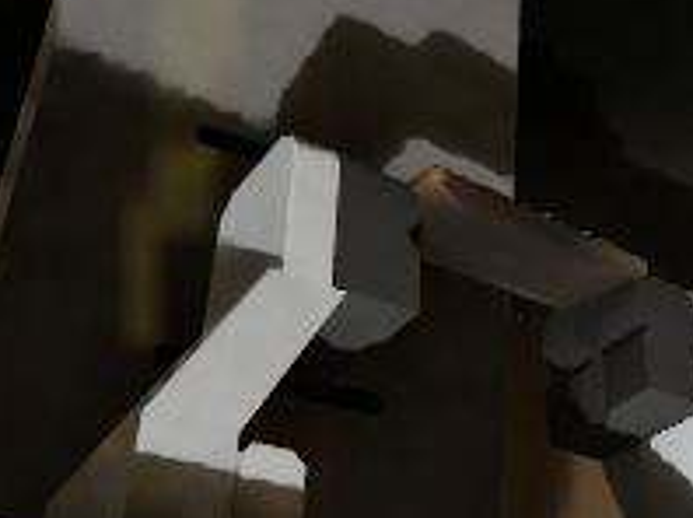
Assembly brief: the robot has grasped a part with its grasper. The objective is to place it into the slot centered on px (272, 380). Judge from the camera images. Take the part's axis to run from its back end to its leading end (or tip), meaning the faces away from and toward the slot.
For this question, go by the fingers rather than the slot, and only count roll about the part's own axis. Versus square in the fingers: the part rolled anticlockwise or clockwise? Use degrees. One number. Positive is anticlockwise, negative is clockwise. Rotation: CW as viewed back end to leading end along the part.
-1
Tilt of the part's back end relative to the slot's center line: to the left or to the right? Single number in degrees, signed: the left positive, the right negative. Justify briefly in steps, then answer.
Leading end at (462, 269)
10 mm back along its center line: (514, 239)
If it were straight, that would be at (509, 239)
The difference has a component of 5.5 px to the right
At about 7.7 px/mm, that's 5.5 / 7.7 = 0.7 mm
Its back end leans asin(0.7 / 10) = 4° that way, so its leading end points to the left
So: -4
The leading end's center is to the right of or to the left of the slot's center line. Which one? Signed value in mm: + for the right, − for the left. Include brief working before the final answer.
Leading end at (462, 269), slot at (272, 380)
Gap along the axis ≈ 30.4 mm
Pushed straight in, it lands at (346, 341)
Its miss has a component of 70.9 px to the right
Scale that way ≈ 6.93 px/mm
Offset = 70.9 / 6.93 = 10.2 mm
So: 10.2
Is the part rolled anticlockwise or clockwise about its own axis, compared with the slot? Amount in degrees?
2° clockwise
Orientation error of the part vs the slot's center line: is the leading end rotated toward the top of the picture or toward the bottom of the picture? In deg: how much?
1° down
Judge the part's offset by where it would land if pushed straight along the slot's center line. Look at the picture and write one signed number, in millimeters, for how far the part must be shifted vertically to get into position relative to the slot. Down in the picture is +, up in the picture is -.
+7.3 mm
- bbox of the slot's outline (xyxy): [151, 341, 381, 416]
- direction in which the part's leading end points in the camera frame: [-0.60, 0.39, 0.69]
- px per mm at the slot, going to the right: 7.2
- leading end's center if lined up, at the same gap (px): (382, 310)
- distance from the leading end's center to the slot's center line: 12.6 mm
